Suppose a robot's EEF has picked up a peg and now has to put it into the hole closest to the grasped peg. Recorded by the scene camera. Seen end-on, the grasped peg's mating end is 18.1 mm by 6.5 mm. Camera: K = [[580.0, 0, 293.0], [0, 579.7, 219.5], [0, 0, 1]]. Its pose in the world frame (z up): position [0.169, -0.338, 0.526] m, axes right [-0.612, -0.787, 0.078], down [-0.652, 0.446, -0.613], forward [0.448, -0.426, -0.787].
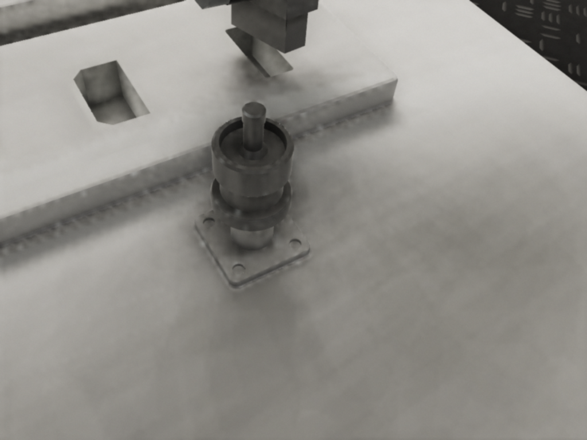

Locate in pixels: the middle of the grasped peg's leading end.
(267, 34)

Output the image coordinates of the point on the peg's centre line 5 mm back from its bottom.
(268, 13)

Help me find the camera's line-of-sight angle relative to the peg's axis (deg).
65 degrees

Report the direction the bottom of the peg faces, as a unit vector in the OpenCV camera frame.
[-0.07, 0.73, 0.68]

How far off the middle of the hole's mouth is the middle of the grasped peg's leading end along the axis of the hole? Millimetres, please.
6.9 mm

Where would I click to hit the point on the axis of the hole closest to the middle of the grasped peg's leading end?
(259, 23)

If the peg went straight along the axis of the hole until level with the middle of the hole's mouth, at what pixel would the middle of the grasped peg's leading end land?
(266, 59)

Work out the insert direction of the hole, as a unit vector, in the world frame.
[0.00, 0.00, -1.00]

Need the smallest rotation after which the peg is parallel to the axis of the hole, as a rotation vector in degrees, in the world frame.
[-5, -7, 0]

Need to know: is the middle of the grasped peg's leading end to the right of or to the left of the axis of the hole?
right

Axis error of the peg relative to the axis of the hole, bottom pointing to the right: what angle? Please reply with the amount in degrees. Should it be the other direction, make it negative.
0

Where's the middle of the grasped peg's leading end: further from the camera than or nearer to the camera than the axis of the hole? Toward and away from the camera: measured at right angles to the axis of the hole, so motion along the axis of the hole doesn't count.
nearer

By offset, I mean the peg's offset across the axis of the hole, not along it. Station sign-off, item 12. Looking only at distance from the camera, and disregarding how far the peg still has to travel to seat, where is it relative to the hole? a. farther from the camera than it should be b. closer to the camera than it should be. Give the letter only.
b

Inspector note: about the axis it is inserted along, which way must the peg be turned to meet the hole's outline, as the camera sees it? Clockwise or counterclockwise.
clockwise

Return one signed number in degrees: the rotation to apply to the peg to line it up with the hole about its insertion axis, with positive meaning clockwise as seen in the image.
13

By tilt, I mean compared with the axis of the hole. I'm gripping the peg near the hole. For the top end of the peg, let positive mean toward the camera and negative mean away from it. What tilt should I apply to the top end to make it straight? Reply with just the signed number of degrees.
9

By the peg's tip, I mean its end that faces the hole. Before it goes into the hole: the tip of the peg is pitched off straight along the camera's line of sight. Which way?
Toward the lens

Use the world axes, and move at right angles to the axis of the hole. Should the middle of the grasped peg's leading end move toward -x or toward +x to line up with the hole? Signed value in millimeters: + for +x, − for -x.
4.3

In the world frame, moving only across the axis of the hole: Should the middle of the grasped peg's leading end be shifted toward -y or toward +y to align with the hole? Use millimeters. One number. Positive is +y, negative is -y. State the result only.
-0.9
